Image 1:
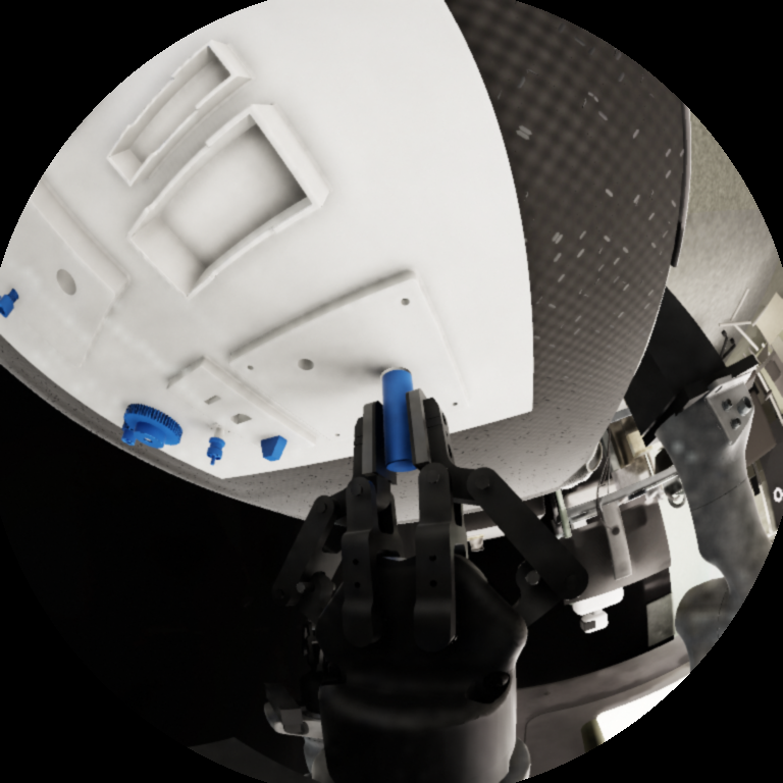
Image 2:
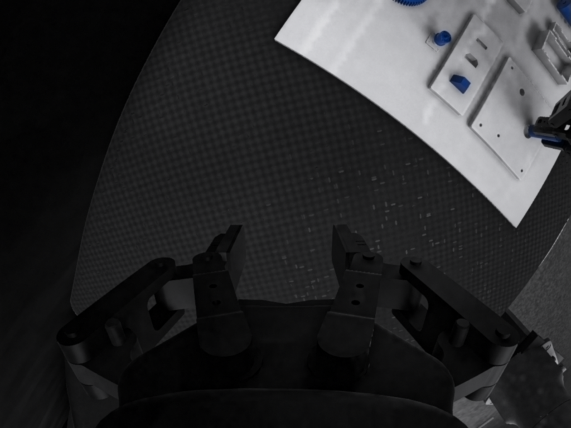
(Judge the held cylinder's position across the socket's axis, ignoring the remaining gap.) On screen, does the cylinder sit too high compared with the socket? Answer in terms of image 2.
Yes
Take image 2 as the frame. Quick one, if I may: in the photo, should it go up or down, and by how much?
Down, 2 mm
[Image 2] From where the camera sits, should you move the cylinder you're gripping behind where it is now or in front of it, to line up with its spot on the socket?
In front
